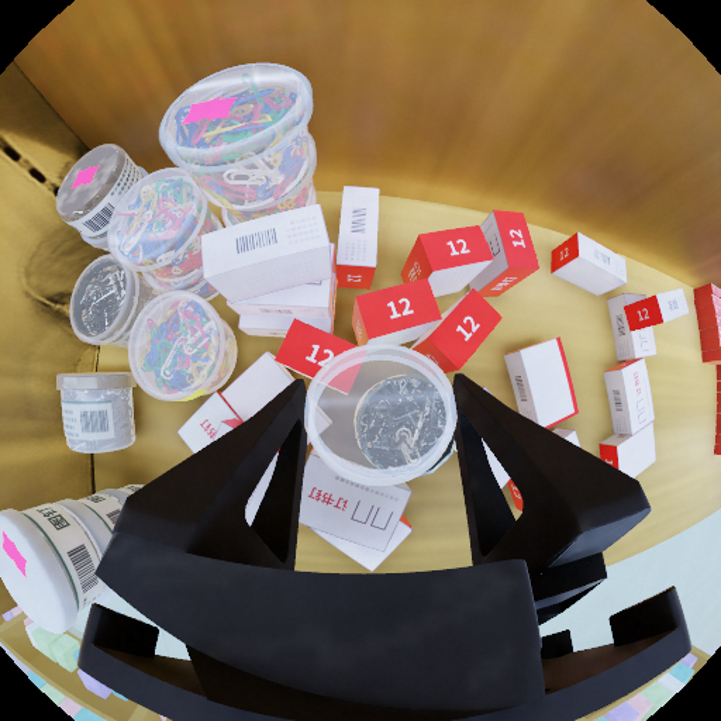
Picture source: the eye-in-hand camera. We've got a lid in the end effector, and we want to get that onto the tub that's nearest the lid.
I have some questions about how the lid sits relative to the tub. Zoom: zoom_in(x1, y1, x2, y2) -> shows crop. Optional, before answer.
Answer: zoom_in(210, 240, 530, 560)
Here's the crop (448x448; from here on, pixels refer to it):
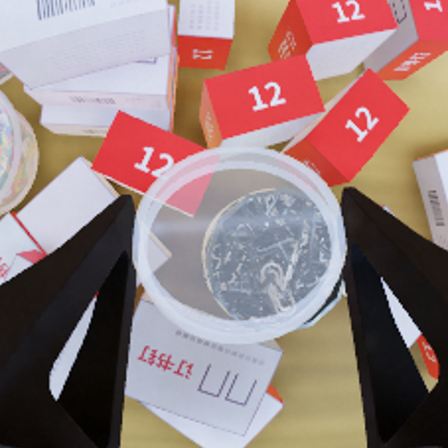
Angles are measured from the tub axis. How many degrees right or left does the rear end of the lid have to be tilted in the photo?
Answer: 6° right.
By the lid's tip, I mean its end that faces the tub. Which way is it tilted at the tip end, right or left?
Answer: right
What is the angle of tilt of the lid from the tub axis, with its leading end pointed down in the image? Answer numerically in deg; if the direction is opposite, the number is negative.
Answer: 29
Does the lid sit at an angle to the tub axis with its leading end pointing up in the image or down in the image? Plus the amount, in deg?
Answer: 29° down
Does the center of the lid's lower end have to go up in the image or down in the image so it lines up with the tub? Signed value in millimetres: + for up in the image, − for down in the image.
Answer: -7.6
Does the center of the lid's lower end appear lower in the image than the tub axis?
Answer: No
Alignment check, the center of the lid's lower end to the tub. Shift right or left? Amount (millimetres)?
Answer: 17.0 mm right
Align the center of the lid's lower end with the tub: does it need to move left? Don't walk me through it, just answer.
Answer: No
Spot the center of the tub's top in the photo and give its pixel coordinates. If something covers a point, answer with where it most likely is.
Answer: x=281, y=262
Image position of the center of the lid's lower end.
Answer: x=239, y=243
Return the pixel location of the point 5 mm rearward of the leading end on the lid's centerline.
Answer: x=238, y=235
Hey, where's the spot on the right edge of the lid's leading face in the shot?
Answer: x=340, y=236
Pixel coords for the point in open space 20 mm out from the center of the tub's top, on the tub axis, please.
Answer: x=296, y=268
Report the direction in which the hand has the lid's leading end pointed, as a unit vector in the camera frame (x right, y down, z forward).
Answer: [0.06, 0.59, 0.81]
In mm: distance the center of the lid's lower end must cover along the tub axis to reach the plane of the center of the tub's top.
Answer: Unclear when looking along the axis: about 16 to 32 mm. A look from the side would help.
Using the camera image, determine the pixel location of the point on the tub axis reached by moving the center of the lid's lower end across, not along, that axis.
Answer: x=300, y=269
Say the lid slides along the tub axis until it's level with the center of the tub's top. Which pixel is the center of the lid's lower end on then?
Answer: x=230, y=239
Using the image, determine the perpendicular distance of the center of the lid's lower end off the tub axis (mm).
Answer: 18.6
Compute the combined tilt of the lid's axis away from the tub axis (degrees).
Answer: 30
